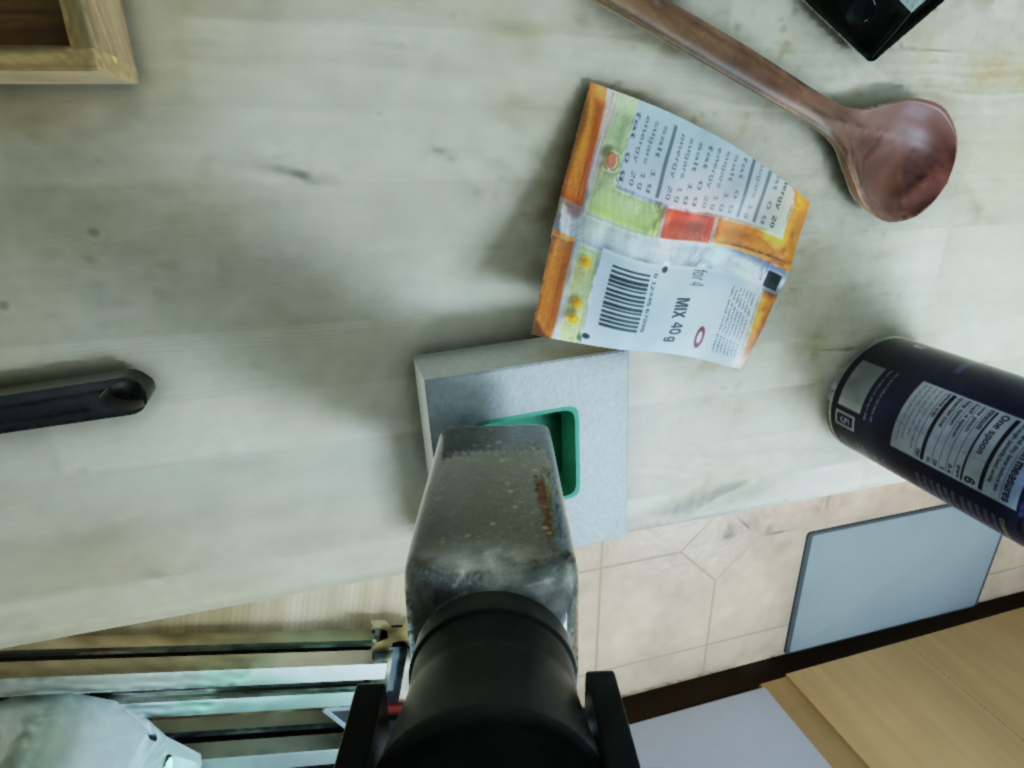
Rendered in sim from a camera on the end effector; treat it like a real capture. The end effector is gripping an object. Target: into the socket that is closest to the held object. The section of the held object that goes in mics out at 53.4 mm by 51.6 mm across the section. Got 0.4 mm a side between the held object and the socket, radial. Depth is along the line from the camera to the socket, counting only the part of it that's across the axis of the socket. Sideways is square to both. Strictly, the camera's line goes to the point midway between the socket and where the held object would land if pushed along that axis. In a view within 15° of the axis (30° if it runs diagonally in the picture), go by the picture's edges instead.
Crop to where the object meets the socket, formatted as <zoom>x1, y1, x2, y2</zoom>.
<zoom>290, 148, 910, 768</zoom>
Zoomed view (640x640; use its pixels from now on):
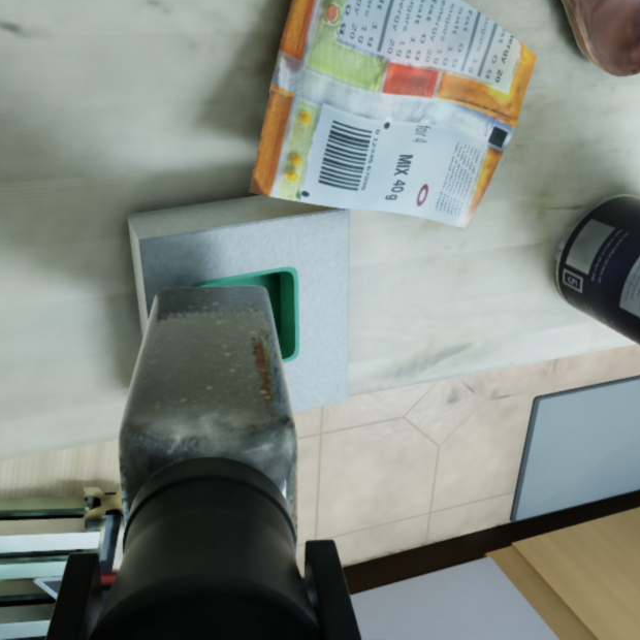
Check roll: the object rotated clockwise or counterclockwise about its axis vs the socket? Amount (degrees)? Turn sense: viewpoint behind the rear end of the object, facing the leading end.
2° clockwise
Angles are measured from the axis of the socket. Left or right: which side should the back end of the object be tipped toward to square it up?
Right
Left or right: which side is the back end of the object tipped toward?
Left
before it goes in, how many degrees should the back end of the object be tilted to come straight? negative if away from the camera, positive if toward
-11°
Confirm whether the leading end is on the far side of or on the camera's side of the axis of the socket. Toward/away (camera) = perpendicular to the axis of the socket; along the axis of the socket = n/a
camera's side
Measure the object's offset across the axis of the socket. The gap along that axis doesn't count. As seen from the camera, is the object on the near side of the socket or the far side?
near
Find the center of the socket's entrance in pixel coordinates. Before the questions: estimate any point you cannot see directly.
(245, 323)
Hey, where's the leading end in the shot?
(213, 335)
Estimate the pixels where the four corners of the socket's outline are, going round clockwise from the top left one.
(190, 287), (293, 269), (295, 357), (198, 377)
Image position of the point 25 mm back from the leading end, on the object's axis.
(212, 360)
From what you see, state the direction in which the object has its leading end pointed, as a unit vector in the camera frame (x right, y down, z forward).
[-0.01, -0.29, 0.96]
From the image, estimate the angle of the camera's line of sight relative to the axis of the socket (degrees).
33
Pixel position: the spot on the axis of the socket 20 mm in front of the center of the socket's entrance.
(258, 342)
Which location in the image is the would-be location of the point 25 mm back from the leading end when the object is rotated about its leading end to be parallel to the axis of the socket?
(228, 362)
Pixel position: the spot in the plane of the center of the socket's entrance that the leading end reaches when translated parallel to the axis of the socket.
(202, 315)
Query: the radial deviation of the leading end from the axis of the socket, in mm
24.2
